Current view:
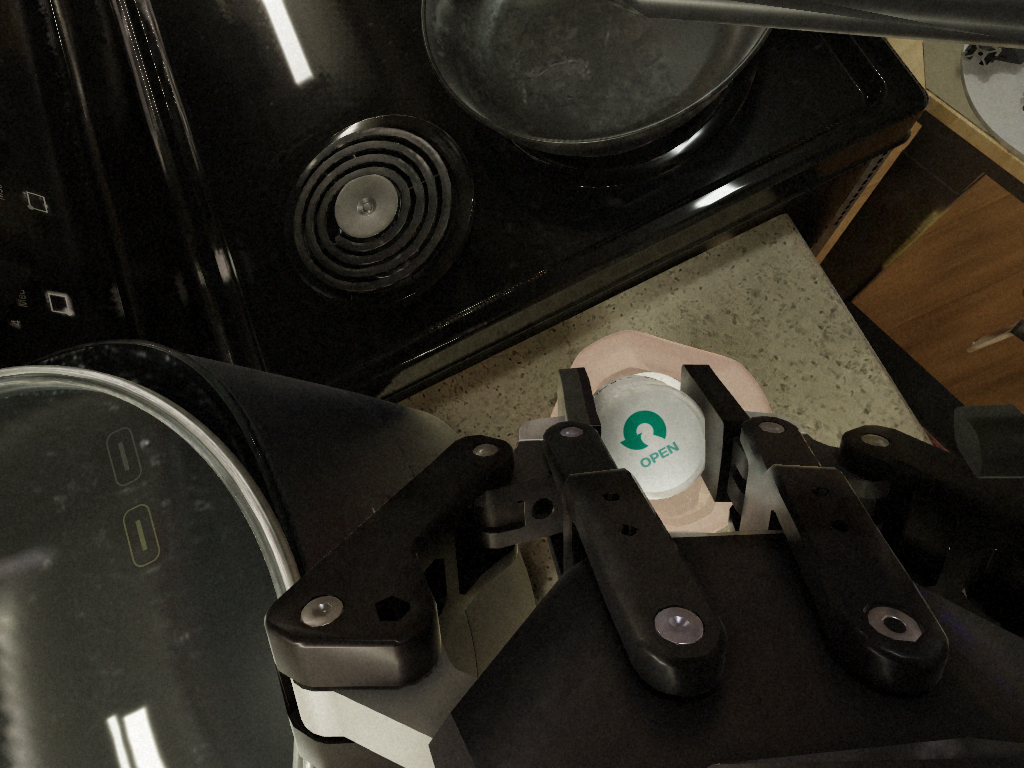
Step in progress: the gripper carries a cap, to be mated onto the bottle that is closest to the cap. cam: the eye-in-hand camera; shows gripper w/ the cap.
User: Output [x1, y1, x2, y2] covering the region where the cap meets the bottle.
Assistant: [520, 310, 720, 510]
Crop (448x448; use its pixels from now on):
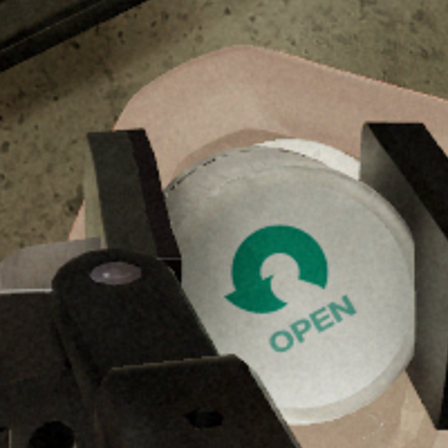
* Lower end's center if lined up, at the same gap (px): (285, 225)
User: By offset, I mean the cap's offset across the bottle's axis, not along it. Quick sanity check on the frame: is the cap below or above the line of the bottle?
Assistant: Below
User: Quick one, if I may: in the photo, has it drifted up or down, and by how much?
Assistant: Down, 5.3 mm
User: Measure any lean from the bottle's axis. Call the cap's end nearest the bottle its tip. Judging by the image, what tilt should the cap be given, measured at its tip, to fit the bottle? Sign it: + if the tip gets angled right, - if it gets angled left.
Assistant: 11°
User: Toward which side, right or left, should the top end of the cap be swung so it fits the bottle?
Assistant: left
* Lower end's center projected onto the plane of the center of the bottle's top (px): (258, 273)
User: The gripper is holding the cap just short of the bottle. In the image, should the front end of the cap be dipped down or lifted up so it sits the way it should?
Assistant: down
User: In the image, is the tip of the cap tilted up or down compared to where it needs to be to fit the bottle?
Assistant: up
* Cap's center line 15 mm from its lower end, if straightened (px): (252, 255)
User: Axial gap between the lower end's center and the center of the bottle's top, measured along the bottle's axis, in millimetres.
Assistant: Unclear from nearly end-on: about 1 to 20 mm. A look from the side would help.
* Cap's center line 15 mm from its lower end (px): (279, 290)
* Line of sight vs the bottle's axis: 7°
